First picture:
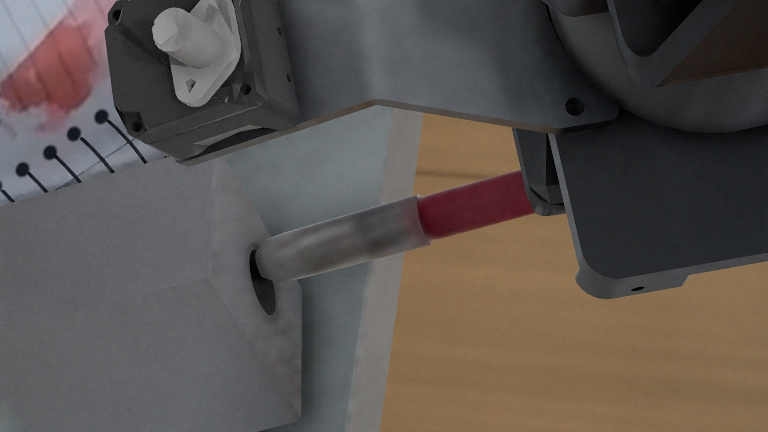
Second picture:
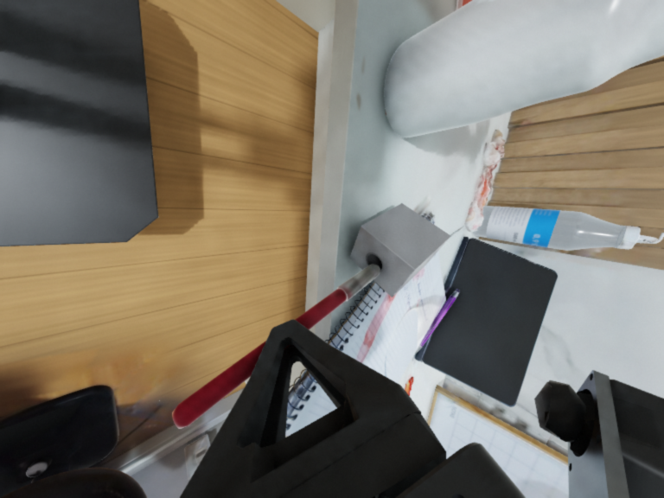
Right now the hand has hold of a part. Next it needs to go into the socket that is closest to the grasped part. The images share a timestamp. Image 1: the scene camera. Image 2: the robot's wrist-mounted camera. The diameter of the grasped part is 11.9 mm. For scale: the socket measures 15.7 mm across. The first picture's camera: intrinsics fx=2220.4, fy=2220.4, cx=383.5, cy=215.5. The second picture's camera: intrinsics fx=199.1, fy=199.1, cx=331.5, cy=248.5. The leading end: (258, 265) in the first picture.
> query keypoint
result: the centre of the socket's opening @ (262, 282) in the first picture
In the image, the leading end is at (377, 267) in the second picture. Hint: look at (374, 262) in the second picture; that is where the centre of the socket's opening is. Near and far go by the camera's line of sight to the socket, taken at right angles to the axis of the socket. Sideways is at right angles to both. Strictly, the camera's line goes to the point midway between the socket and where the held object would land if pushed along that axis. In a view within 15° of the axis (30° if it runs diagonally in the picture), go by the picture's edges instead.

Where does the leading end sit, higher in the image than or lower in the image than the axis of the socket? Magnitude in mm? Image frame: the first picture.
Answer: higher, 4.1 mm
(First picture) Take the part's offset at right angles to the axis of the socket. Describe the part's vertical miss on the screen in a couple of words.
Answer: Too far up
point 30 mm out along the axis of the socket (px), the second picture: (349, 280)
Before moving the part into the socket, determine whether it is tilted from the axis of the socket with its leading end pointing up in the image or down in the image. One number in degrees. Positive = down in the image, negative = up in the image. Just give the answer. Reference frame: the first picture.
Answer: 0
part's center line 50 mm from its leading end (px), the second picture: (333, 301)
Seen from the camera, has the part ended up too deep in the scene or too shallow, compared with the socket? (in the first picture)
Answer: Too shallow
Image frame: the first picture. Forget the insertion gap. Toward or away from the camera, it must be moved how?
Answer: Away from the camera
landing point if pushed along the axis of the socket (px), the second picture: (377, 267)
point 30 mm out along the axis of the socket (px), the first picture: (384, 248)
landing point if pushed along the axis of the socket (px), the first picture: (255, 265)
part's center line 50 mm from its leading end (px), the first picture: (463, 208)
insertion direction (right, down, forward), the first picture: [-0.94, 0.26, 0.23]
